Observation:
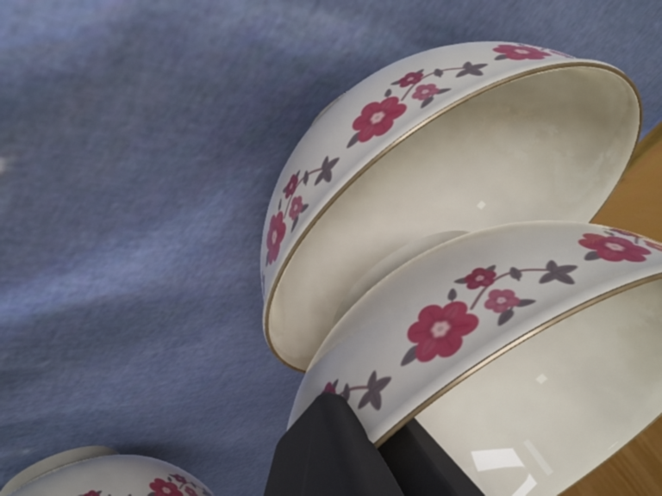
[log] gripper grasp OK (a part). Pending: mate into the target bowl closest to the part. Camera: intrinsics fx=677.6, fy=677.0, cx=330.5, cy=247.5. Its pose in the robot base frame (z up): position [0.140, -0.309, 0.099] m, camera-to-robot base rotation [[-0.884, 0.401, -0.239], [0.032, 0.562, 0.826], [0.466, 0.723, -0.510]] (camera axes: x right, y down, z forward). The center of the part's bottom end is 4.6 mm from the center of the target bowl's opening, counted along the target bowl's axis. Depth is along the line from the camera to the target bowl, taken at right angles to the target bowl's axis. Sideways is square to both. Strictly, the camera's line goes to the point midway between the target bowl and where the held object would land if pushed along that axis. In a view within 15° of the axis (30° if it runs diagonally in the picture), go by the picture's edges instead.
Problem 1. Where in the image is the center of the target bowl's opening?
(460, 246)

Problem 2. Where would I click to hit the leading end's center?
(413, 299)

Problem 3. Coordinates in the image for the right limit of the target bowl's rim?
(636, 119)

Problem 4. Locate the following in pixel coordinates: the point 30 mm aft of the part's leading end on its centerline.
(497, 417)

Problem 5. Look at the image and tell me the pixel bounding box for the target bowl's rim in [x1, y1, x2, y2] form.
[272, 70, 636, 369]

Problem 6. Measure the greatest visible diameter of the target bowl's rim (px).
434 px

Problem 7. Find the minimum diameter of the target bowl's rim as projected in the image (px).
185 px

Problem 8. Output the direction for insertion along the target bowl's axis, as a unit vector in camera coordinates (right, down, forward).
[-0.47, -0.72, 0.51]

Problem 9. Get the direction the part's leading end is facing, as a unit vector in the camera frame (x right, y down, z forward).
[-0.44, -0.67, 0.60]

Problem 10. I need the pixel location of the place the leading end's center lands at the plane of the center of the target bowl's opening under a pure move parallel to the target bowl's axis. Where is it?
(401, 282)

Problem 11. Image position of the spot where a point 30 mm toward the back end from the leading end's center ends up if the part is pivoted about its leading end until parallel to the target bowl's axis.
(498, 422)

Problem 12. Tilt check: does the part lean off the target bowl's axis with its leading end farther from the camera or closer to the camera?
farther

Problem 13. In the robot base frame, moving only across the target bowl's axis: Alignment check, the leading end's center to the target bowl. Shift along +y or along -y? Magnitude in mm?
-y, 3.6 mm

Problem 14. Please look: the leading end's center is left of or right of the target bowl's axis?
left

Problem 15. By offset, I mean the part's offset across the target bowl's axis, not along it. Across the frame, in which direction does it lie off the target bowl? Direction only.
left

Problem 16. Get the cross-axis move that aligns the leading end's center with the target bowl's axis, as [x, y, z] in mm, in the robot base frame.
[-14.4, -3.6, 0.0]

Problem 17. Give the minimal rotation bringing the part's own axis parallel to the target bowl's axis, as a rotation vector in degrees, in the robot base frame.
[-6, -1, 0]

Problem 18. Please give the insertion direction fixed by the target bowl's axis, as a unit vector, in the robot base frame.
[0.00, 0.00, -1.00]
